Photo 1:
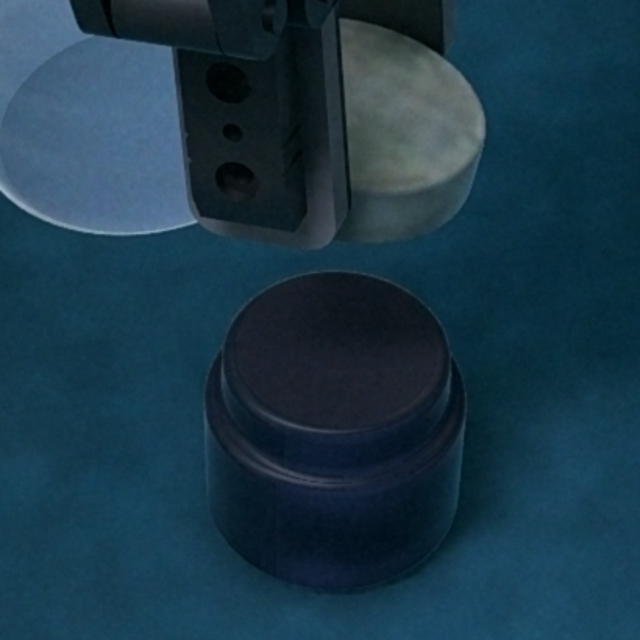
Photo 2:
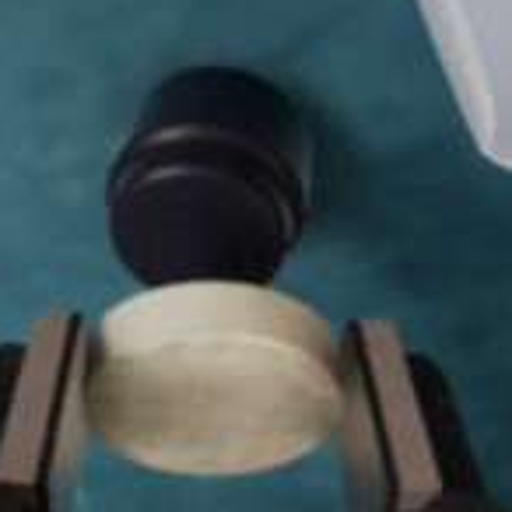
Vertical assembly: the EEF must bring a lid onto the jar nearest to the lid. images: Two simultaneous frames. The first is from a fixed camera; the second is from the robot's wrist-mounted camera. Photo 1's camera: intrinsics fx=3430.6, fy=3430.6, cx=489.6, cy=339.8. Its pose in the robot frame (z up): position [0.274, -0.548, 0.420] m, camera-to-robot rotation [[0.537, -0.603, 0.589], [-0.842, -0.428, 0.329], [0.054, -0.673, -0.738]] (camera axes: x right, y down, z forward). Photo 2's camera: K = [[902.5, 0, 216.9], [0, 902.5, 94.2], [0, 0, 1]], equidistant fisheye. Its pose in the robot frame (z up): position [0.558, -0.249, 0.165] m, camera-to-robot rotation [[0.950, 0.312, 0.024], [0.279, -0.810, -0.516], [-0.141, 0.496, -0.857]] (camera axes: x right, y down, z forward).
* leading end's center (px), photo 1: (337, 155)
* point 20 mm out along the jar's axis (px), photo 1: (339, 257)
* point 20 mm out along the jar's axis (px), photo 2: (176, 315)
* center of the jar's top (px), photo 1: (337, 348)
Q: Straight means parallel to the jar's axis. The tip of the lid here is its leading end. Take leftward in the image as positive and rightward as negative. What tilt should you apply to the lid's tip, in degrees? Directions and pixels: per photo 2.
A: -10°
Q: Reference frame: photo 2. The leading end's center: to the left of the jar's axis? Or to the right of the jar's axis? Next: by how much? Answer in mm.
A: 7 mm right
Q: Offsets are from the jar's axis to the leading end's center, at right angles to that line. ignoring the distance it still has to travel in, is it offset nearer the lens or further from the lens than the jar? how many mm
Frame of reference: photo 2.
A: nearer the lens, 4 mm
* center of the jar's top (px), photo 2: (195, 242)
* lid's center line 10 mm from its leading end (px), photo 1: (351, 102)
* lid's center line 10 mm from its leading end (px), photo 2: (211, 414)
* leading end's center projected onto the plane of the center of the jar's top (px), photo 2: (237, 233)
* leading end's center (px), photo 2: (211, 360)
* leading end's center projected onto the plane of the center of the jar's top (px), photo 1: (333, 307)
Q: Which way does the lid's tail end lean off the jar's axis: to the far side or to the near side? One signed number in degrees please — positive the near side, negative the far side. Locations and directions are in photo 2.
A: -6
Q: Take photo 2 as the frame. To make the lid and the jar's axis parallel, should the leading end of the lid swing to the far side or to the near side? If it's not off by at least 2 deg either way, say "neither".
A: far side
